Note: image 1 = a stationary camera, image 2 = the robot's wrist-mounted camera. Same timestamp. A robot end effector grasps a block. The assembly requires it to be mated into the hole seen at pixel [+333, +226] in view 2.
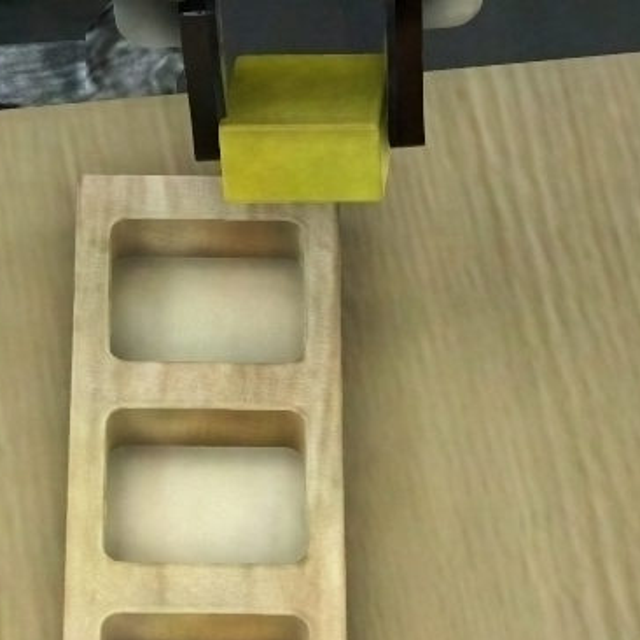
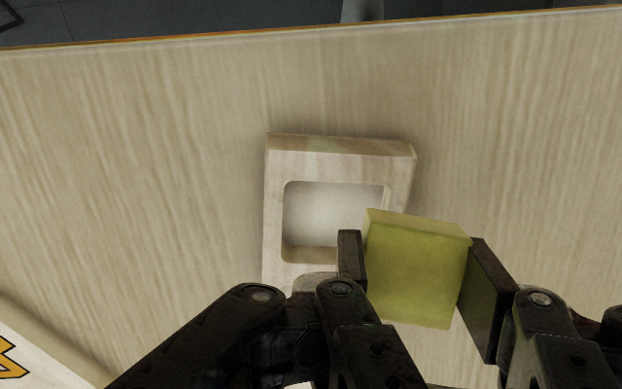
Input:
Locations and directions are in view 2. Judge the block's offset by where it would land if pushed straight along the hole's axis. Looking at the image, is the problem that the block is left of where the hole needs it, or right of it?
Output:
It's right of it.
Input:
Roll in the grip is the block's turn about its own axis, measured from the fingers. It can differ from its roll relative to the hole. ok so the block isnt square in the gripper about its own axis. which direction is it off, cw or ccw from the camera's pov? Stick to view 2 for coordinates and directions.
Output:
cw
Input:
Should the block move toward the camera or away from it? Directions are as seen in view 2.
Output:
away
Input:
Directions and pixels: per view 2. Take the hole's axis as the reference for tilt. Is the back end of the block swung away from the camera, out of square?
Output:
No
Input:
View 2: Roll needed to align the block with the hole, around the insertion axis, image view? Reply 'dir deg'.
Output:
ccw 6
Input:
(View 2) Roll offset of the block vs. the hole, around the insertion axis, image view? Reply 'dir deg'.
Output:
cw 6
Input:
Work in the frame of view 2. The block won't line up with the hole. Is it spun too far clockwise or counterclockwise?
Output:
It's spun 6° too far clockwise.
